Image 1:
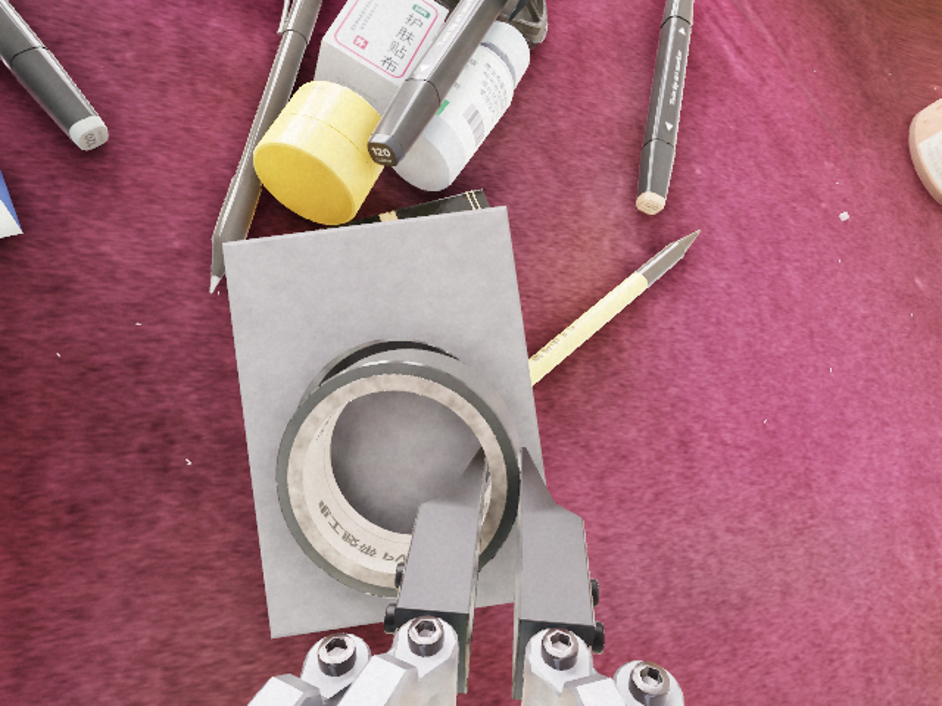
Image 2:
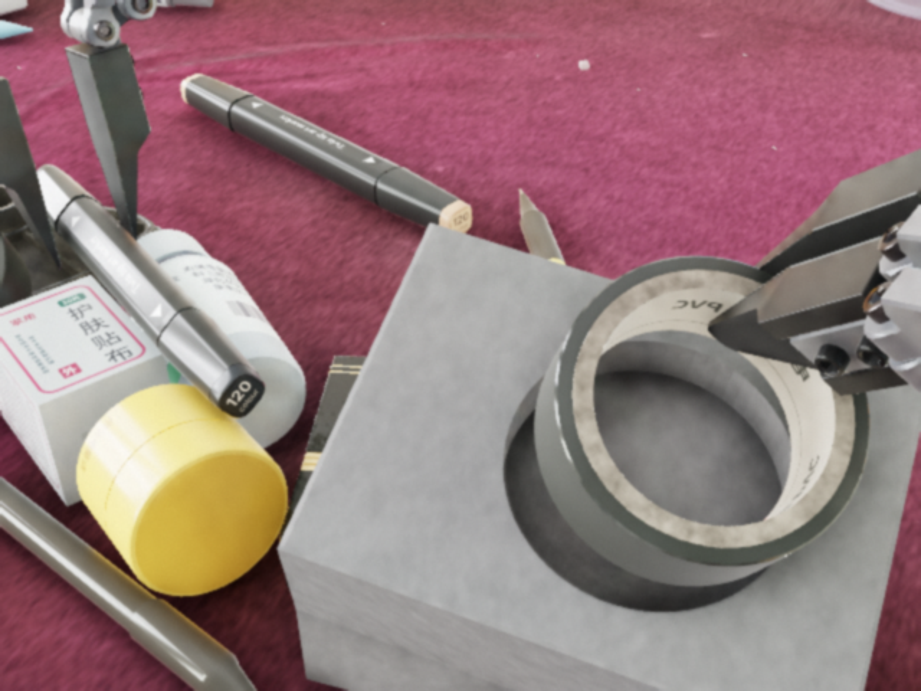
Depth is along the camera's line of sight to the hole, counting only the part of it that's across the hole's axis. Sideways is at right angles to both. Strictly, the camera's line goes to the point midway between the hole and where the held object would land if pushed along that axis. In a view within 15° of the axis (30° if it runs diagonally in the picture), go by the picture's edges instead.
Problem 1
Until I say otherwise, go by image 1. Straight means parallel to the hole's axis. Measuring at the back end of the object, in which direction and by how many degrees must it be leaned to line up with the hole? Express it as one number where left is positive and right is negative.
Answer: -5°
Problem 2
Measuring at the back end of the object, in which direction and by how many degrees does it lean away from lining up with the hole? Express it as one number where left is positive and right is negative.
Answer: +5°
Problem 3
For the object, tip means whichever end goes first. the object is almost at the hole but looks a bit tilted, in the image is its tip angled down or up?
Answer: its tip is angled up.
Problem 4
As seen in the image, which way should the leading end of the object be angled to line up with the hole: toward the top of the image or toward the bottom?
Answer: bottom
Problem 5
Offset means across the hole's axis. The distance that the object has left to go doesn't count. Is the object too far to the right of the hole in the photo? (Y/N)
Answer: Y
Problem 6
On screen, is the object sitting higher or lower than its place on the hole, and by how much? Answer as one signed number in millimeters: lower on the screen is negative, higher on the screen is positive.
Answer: -3 mm
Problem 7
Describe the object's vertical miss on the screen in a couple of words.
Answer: Too far down
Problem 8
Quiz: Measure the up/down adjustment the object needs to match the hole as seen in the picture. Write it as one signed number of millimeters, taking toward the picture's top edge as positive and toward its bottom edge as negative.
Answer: +3 mm
